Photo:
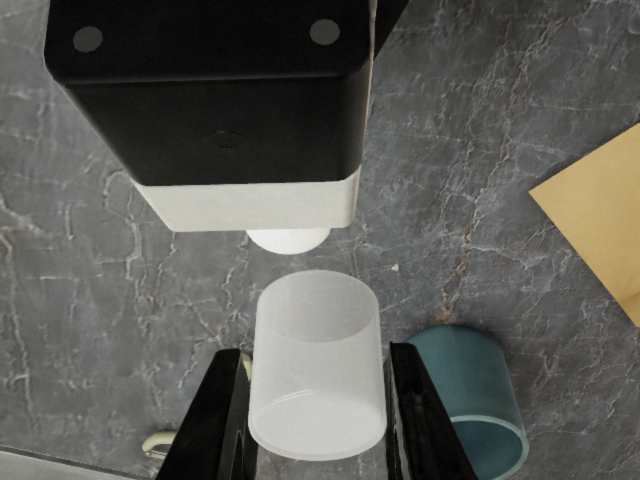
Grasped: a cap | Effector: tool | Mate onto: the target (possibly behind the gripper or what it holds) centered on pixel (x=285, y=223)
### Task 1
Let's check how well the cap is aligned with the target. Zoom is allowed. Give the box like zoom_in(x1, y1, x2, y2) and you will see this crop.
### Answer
zoom_in(140, 140, 480, 480)
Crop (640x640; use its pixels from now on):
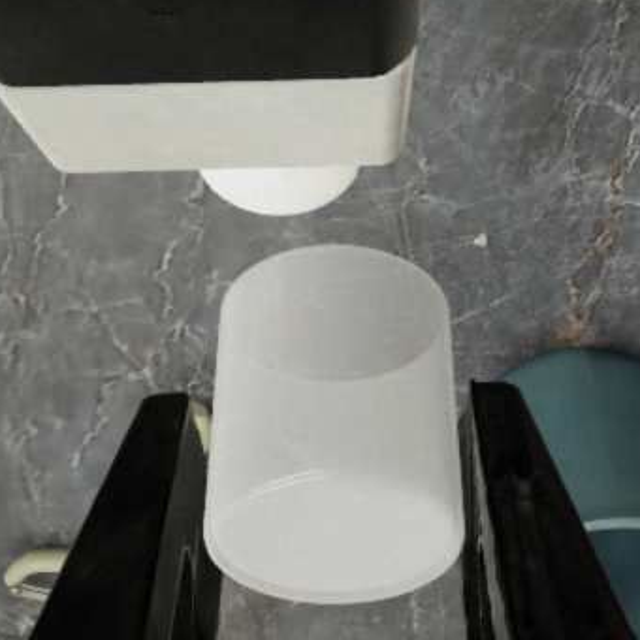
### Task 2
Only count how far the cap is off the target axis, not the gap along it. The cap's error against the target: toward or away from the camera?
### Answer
Toward
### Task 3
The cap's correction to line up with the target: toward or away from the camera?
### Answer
Away
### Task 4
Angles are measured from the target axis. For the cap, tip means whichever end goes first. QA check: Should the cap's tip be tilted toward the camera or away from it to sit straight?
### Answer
The tip should be tilted 8° away from the camera.
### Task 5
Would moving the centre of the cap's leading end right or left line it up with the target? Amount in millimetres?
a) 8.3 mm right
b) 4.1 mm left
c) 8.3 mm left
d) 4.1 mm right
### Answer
c
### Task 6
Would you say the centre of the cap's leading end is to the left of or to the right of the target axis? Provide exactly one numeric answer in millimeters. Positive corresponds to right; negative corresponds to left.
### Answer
8.3
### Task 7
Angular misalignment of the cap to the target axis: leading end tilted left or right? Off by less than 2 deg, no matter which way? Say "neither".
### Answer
neither
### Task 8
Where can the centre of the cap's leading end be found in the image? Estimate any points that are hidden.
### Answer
(334, 318)
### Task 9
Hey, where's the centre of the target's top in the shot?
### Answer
(273, 157)
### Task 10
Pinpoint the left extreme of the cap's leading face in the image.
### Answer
(220, 315)
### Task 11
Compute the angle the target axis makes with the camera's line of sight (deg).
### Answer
37
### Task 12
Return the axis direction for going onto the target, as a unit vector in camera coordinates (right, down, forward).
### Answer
[0.00, -0.62, 0.79]
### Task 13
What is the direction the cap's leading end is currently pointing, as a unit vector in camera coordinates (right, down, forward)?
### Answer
[0.00, -0.72, 0.69]
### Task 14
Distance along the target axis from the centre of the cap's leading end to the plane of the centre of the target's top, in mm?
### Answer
30.2 mm
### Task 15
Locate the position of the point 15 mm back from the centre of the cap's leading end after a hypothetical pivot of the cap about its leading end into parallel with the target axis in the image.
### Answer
(334, 422)
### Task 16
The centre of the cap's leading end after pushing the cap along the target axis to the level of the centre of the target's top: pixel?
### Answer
(336, 156)
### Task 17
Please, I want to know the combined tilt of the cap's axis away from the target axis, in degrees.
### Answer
8
